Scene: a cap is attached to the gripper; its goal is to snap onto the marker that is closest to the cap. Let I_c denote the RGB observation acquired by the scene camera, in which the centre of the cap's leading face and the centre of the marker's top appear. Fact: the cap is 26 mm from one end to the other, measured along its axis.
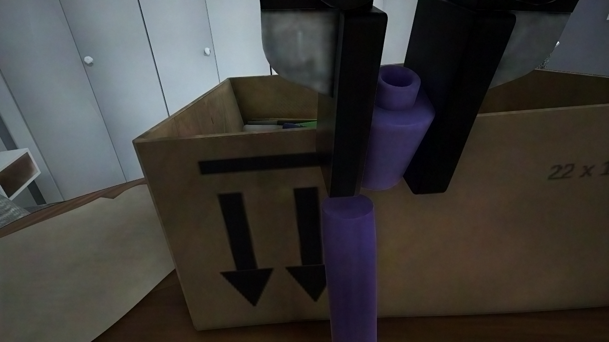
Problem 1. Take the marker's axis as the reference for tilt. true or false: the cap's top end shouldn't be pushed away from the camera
false
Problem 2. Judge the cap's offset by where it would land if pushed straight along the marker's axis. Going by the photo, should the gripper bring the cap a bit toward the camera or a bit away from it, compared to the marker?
A bit away from the camera, 7 mm.
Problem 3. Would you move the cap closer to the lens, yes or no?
No
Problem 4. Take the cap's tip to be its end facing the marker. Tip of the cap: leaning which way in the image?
Left
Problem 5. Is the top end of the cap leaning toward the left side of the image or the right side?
Right side
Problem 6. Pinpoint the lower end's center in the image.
x=371, y=166
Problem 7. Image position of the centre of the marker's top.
x=347, y=204
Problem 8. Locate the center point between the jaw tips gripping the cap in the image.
x=374, y=169
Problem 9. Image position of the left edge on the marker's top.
x=320, y=203
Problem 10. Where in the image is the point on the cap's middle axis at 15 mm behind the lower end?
x=385, y=121
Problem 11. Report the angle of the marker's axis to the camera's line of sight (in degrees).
59.0
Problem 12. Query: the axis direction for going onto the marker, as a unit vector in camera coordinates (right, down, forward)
[0.08, 0.91, 0.41]
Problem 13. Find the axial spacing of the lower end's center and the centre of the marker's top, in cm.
1.5
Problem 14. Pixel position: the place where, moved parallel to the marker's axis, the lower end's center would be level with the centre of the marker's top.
x=370, y=217
